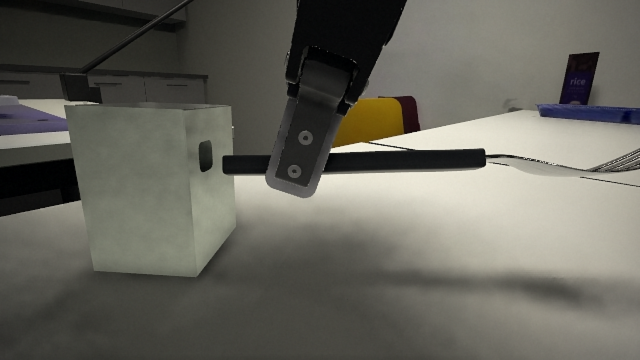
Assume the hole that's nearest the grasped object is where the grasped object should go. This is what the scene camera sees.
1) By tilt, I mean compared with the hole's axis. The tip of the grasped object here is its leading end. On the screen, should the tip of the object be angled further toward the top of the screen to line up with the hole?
Yes
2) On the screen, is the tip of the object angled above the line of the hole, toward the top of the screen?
No
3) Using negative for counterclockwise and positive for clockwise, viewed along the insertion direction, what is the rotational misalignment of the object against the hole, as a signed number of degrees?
+21°
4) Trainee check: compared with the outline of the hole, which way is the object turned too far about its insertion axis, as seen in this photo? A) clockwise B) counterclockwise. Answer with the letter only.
A
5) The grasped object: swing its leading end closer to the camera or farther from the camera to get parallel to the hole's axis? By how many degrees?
0 deg
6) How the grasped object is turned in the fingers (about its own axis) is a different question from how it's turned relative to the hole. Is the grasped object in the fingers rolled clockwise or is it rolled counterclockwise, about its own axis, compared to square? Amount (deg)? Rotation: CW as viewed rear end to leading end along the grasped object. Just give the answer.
clockwise, 27 deg
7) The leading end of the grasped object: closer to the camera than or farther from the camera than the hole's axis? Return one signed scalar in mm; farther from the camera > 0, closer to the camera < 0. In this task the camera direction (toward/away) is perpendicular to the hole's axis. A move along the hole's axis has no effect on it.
6
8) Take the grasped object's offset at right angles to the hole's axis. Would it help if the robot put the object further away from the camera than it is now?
No
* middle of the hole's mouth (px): [206, 156]
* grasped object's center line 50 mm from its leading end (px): [336, 163]
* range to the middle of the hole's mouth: 14.2 cm
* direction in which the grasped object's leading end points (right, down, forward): [-1.00, 0.02, 0.05]
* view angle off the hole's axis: 67 deg
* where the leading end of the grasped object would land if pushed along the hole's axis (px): [211, 165]
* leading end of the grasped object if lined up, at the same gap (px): [220, 156]
